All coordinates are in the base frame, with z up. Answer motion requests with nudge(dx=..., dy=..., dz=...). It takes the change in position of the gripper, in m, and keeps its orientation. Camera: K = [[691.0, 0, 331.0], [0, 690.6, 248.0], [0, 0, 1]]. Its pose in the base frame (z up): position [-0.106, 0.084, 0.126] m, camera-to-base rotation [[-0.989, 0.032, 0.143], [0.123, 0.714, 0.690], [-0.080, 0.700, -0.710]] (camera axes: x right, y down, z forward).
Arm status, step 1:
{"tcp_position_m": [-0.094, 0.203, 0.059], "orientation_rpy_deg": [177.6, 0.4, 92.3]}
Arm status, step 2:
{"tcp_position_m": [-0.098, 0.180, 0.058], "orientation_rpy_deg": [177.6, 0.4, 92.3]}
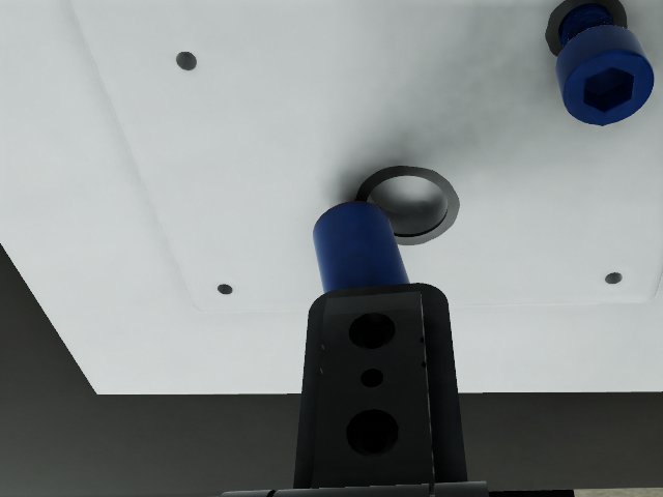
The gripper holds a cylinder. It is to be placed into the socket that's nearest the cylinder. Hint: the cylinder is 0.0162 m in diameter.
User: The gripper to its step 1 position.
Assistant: nudge(dx=0.004, dy=0.023, dz=0.001)
